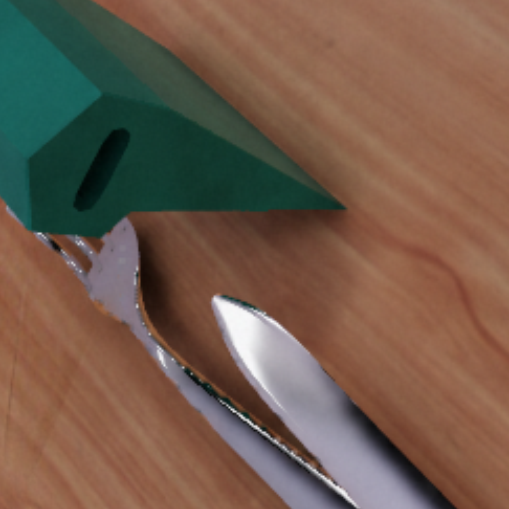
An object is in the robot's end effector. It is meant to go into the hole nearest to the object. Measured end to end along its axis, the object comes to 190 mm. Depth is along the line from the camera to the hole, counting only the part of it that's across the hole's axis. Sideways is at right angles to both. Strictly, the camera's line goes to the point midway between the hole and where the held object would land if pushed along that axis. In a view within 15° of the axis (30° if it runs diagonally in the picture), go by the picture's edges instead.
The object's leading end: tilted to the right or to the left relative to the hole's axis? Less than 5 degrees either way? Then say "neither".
neither
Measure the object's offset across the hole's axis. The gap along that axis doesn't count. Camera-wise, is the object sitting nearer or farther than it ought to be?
farther
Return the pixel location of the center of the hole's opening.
(101, 170)
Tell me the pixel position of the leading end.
(214, 298)
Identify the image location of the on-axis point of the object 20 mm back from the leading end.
(290, 382)
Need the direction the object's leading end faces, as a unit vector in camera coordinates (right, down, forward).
[-0.59, -0.62, 0.51]
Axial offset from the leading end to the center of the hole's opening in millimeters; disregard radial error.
14 mm
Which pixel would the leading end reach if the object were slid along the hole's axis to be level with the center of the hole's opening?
(165, 246)
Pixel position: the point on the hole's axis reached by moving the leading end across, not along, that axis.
(154, 226)
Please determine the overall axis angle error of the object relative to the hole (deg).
1
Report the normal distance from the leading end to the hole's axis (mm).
25
